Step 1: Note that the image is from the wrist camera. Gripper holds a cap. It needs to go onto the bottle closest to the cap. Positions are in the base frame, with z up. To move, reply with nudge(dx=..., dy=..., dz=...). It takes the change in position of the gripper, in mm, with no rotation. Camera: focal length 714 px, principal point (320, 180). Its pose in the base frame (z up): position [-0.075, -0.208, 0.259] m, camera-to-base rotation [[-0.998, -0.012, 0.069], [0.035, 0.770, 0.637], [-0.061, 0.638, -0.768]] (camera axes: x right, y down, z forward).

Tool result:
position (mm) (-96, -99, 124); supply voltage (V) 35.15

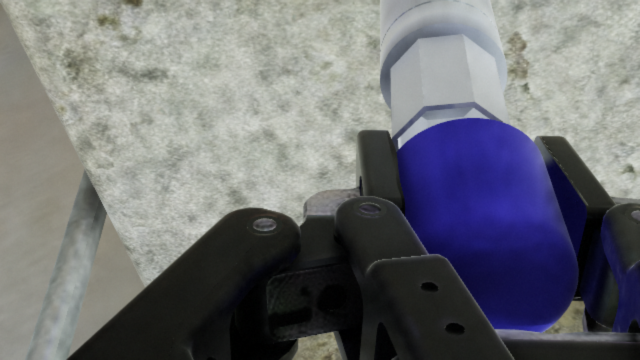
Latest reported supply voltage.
35.15 V

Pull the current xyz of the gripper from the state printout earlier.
(-96, -99, 124)

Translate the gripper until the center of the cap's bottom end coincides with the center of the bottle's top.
nudge(dx=1, dy=3, dz=-15)
